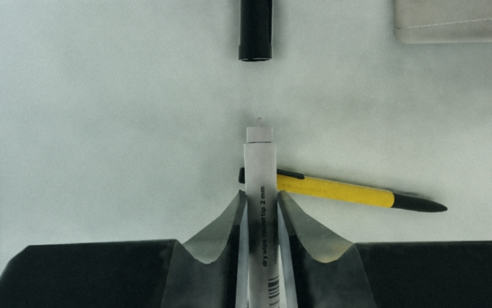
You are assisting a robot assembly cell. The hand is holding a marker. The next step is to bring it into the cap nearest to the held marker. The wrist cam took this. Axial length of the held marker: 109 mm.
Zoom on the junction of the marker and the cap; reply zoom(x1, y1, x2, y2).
zoom(160, 10, 380, 230)
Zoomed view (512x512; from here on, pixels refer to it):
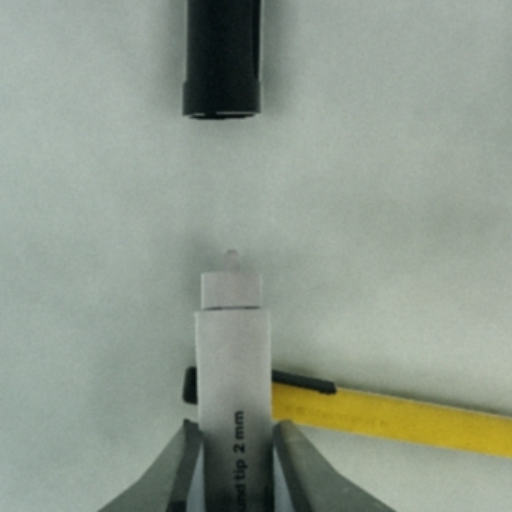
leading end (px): [231, 249]
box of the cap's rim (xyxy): [188, 113, 256, 119]
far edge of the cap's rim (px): [222, 119]
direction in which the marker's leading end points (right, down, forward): [-0.03, -1.00, 0.01]
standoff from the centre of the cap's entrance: 26.9 mm
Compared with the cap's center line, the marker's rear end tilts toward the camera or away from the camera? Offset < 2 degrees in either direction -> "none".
toward
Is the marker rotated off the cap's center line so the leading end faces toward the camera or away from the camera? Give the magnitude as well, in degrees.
14 degrees away
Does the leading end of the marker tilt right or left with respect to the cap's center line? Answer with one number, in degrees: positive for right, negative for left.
-1
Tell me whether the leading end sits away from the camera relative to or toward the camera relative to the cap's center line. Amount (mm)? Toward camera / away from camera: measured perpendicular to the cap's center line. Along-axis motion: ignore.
Unclear from this view: probably between 9.0 mm toward and 6.0 mm away. A closer look or another angle would help.
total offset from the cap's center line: 2.7 mm
